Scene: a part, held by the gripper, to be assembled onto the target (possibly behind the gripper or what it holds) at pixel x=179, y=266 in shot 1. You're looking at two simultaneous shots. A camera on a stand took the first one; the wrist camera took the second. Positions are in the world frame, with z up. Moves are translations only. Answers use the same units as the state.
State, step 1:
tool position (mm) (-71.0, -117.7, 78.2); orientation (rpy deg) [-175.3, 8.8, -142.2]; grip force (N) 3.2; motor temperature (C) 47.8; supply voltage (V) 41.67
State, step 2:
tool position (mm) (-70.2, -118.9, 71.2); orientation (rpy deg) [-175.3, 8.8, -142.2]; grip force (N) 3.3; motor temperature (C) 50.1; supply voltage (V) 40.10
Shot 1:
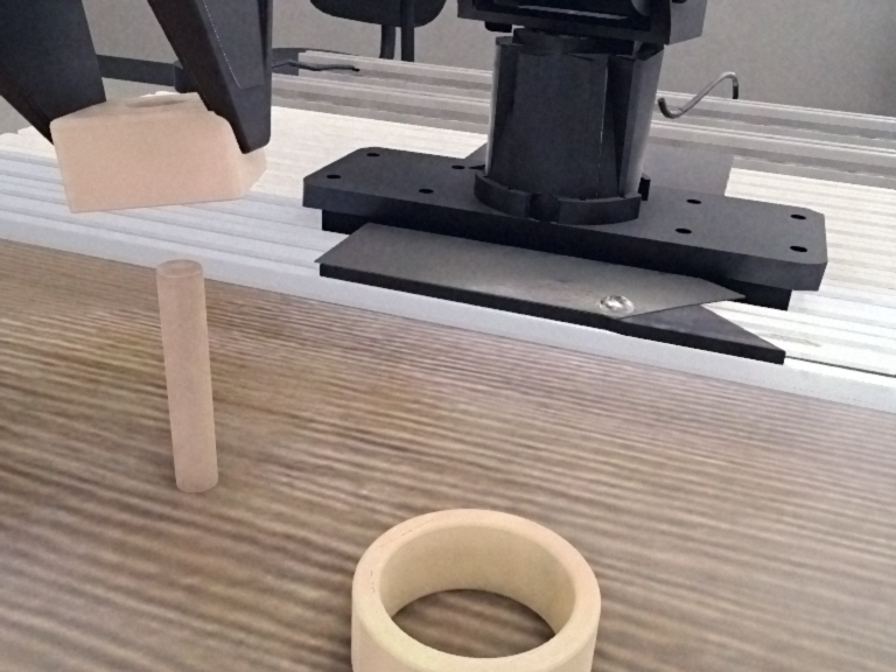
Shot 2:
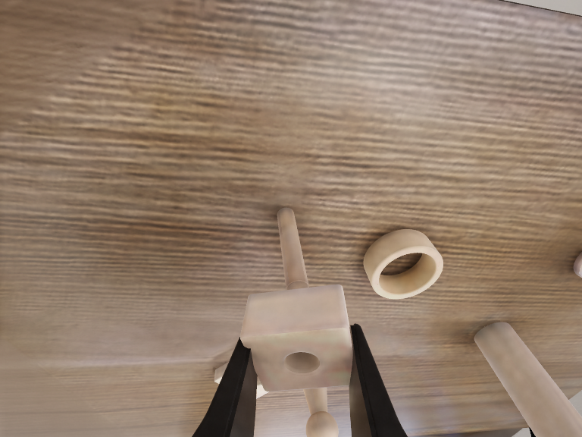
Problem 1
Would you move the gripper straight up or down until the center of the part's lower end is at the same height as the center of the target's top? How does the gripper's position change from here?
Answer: (0.0, 0.0, -14.7)

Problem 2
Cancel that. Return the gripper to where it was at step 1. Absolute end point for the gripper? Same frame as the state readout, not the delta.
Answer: (-71.0, -117.7, 78.2)

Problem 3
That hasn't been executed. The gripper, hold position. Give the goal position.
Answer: (-70.2, -118.9, 71.2)
